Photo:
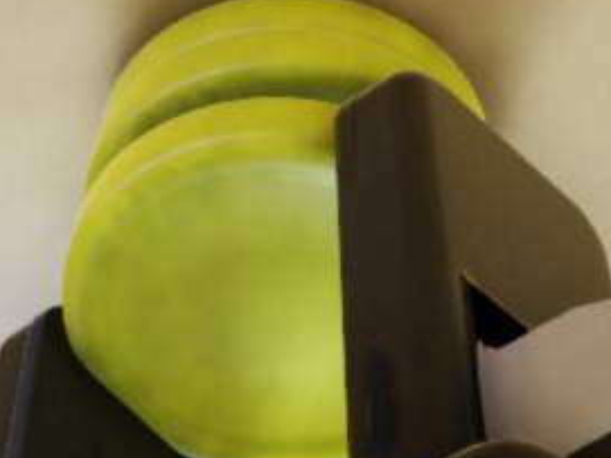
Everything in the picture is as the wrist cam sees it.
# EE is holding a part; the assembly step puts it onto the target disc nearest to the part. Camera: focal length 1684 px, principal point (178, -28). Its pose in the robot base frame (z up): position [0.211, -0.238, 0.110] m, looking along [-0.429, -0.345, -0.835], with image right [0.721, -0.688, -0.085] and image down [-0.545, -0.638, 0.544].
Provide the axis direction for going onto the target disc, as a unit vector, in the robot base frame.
[0.00, 0.00, -1.00]
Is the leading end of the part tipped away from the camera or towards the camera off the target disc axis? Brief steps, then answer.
If it were straight, the part would be seen about 43° from end-on
It's seen about 38° from end-on
Its tail end leans 43 - 38 = 5° towards the camera, so its leading end points away from the camera
Answer: Away
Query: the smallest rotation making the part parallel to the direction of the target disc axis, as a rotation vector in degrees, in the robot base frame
[4, -3, 0]
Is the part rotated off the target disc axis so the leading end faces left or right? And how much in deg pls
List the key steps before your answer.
Leading end at (281, 271)
10 mm back along its center line: (276, 361)
If it were straight, that would be at (276, 370)
The difference has a component of 0.9 px left
At about 14.39 px/mm, that's 0.9 / 14.39 = 0.1 mm
Its tail end leans asin(0.1 / 10) = 1° that way, so its leading end points right
Answer: Right, 1°
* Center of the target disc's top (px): (287, 234)
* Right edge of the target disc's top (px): (498, 247)
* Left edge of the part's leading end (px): (70, 257)
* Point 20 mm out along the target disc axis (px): (277, 437)
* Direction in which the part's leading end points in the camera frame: [0.09, -0.47, 0.88]
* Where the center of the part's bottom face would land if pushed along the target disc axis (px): (283, 237)
